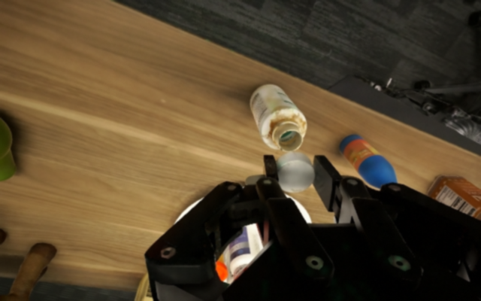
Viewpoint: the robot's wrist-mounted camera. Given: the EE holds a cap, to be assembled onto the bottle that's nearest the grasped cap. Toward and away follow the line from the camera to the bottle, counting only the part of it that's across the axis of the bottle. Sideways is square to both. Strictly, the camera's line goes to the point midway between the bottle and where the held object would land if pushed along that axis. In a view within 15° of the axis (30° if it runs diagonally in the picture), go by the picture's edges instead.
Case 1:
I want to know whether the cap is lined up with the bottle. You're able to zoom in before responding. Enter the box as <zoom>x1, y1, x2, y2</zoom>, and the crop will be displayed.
<zoom>230, 100, 330, 200</zoom>
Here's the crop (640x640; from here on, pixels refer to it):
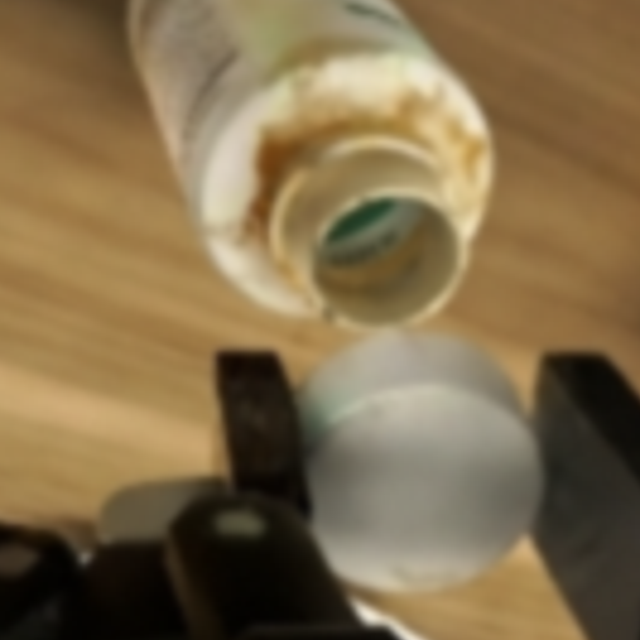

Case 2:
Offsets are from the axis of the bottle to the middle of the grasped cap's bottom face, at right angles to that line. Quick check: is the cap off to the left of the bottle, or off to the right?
It's off to the left.

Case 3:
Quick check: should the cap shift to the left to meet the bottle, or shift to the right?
It should shift to the right.

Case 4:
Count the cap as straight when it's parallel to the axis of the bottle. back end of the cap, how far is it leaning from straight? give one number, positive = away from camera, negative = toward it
-5°

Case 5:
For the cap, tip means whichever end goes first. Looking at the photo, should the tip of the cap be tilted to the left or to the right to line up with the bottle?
To the left.

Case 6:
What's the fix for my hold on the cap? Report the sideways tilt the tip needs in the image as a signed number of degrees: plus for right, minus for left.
-4°

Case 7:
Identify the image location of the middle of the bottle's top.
(386, 263)

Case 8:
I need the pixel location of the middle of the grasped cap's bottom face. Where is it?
(399, 435)

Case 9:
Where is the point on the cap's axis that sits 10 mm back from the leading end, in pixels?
(416, 488)

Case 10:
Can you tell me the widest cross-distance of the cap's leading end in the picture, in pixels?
250 px

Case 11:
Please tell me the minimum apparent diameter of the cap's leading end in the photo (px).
202 px

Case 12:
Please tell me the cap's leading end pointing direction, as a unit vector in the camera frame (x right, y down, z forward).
[0.01, -0.49, 0.87]

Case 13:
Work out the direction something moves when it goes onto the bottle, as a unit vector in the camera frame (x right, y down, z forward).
[-0.10, -0.52, 0.85]

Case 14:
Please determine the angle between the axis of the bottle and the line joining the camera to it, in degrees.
34°

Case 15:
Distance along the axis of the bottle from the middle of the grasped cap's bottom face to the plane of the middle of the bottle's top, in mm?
33.2 mm

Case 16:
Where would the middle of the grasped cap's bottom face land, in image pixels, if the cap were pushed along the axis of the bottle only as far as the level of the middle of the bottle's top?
(327, 284)
